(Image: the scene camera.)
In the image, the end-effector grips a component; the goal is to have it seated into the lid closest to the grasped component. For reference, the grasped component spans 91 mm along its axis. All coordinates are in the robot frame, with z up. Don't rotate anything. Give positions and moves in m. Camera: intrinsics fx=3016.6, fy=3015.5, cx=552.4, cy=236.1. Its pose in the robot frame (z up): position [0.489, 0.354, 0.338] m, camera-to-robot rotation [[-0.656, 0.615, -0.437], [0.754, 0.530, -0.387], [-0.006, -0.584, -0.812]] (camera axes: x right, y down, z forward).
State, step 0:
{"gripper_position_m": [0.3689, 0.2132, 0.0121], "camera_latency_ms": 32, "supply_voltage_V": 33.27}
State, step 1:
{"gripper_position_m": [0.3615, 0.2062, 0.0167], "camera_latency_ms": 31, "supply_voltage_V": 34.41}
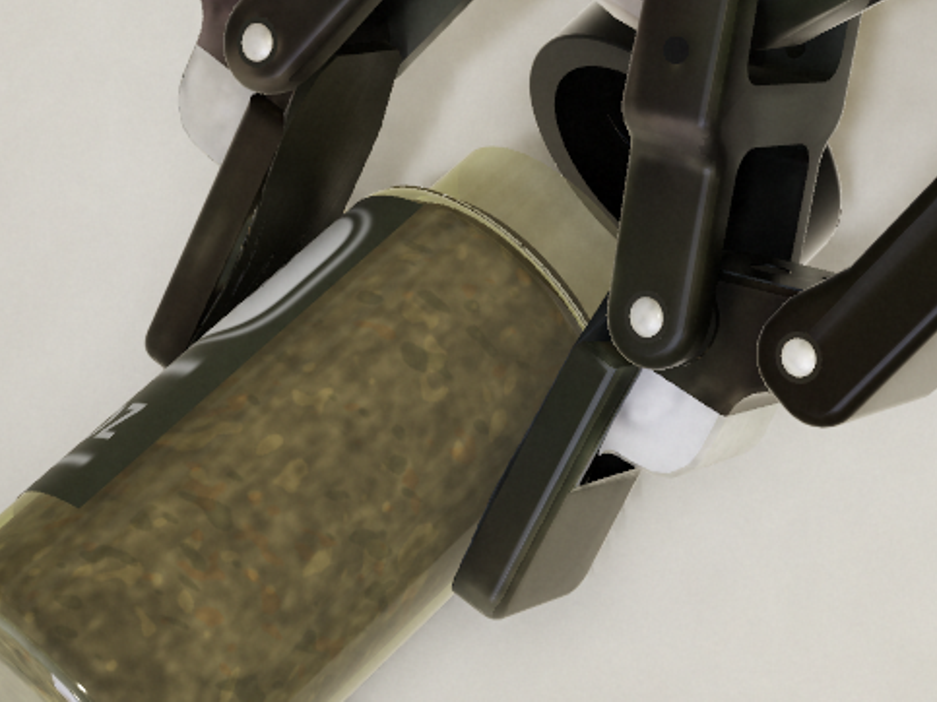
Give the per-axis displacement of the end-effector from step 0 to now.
[-0.0074, -0.0070, 0.0046]
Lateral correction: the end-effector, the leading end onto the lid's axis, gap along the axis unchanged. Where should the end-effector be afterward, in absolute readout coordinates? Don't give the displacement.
[0.3615, 0.2066, 0.0152]
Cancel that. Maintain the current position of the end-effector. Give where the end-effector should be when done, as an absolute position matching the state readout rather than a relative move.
[0.3615, 0.2062, 0.0167]
